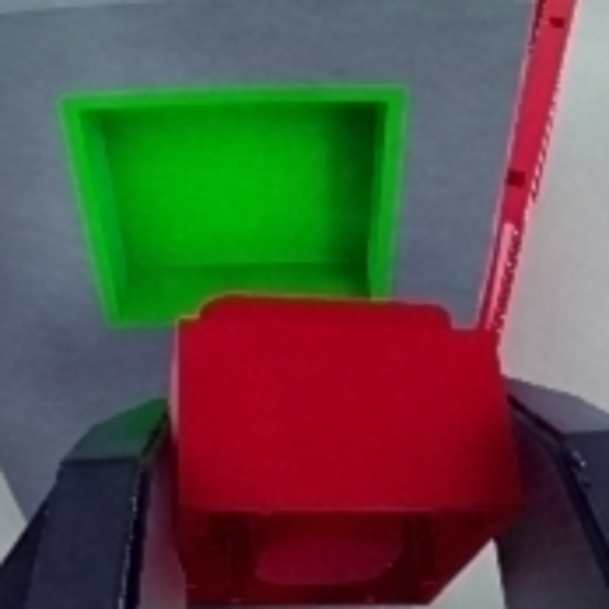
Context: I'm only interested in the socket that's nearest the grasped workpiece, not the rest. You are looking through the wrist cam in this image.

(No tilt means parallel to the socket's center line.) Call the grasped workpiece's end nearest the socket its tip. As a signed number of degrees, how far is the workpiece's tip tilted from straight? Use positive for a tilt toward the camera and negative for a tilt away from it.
+9°
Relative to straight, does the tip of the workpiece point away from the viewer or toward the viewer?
toward
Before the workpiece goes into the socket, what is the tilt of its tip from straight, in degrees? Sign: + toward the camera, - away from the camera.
+9°
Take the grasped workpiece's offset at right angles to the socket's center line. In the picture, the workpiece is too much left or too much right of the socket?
Too much right
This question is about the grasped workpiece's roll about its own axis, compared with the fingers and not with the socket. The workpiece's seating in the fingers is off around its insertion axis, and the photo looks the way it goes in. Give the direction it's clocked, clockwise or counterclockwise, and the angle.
clockwise, 10°
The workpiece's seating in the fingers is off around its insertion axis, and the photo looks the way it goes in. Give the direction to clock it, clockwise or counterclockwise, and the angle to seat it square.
counterclockwise, 10°
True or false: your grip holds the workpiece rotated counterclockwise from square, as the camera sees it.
False
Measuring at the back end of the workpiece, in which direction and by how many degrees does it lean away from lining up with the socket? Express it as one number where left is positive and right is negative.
-3°
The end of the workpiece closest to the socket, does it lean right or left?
It leans left.
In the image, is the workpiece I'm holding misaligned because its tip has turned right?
No
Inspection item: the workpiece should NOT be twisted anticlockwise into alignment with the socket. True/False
False
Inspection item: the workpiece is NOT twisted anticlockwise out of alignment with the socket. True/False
True
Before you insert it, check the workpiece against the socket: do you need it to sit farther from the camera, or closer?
Farther
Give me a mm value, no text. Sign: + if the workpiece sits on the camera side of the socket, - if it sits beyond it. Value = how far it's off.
1.0
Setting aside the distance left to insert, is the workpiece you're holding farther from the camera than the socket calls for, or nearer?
Nearer
